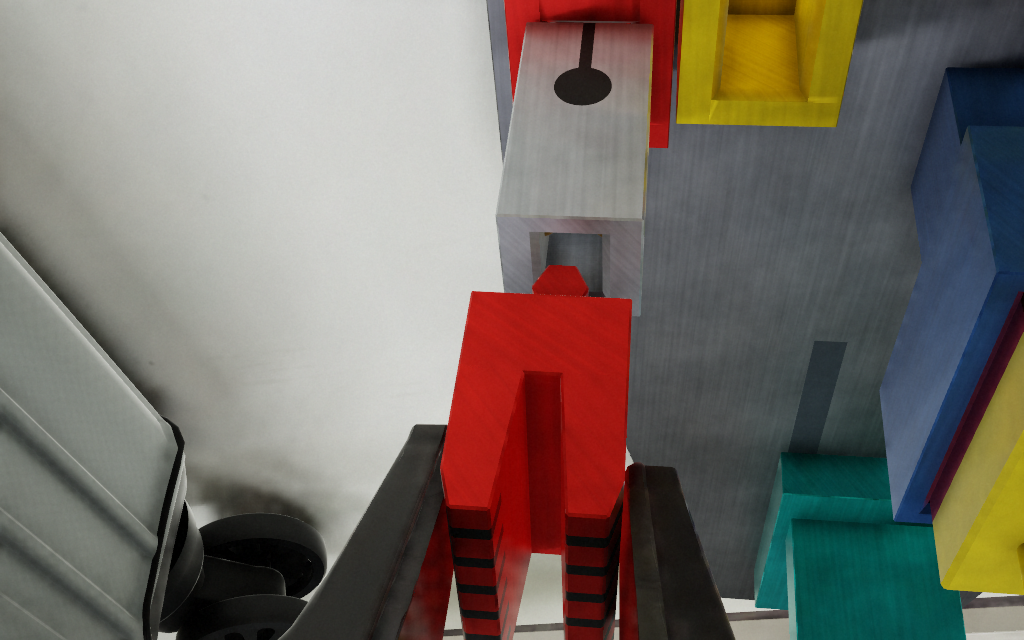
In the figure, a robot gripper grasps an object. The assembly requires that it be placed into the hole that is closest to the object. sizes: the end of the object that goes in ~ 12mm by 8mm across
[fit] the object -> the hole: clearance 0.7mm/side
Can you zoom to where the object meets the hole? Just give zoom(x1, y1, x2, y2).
zoom(300, 160, 720, 580)
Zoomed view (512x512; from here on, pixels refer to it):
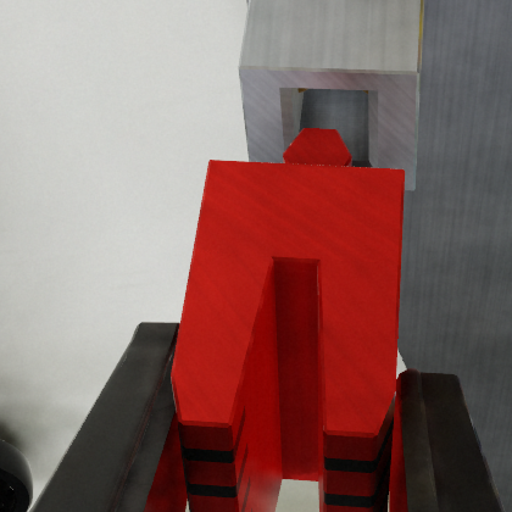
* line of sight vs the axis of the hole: 49.6 deg
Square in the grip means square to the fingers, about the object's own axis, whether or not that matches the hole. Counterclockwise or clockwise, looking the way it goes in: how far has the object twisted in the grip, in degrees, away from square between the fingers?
counterclockwise, 1.7 degrees
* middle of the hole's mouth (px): (330, 132)
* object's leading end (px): (320, 162)
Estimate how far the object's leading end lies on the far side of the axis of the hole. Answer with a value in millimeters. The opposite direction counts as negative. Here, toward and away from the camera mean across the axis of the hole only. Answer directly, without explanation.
2
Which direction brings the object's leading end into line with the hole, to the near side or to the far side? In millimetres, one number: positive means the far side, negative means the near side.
-2
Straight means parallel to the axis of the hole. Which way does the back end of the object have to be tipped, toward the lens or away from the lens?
Away from the lens
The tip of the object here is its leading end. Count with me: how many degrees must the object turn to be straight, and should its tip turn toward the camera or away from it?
4.8 degrees, toward the camera.
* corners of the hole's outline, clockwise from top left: (284, 90), (373, 93), (373, 171), (289, 168)
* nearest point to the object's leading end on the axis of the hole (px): (328, 150)
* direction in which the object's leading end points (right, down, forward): [0.10, -0.73, 0.67]
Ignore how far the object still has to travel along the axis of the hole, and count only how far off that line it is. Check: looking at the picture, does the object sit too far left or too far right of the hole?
Too far left
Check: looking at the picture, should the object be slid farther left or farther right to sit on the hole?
Farther right
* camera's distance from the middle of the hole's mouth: 16.8 cm
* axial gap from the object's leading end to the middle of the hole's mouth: 3 mm
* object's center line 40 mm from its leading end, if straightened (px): (289, 458)
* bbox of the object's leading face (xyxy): [297, 125, 342, 196]
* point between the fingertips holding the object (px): (296, 346)
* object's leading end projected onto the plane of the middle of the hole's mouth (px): (322, 144)
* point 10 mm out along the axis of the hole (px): (323, 197)
